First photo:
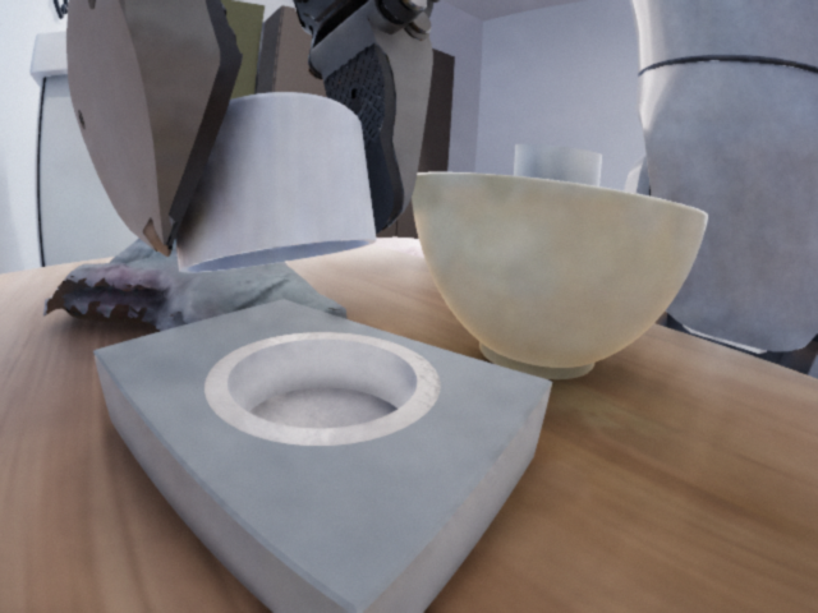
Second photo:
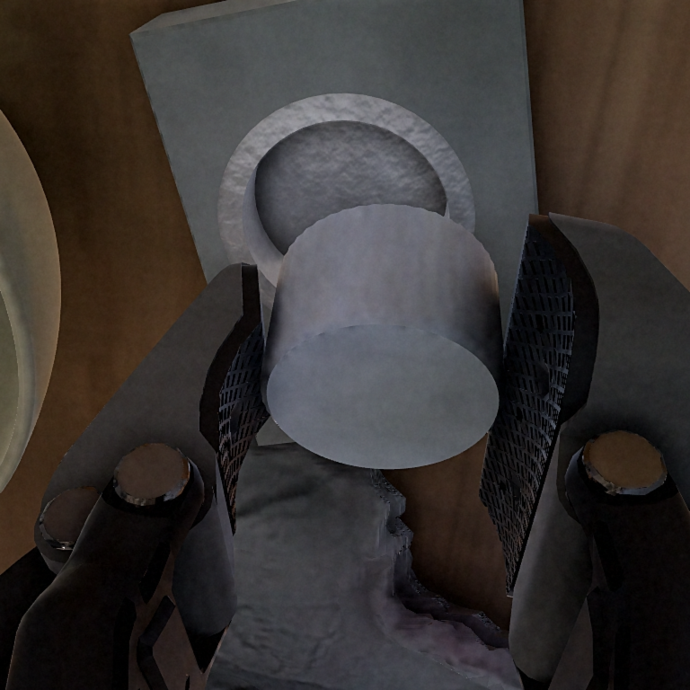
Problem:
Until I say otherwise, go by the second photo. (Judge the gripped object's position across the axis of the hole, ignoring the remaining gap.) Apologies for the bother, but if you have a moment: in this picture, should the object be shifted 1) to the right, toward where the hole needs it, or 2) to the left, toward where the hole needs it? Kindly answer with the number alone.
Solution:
2

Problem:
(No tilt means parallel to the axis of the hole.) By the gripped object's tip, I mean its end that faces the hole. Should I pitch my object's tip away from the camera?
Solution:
Yes.

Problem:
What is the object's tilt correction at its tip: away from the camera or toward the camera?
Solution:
The tip needs 16° away from the camera.

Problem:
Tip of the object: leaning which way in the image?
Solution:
Left

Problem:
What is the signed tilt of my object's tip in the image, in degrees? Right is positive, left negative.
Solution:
-2°
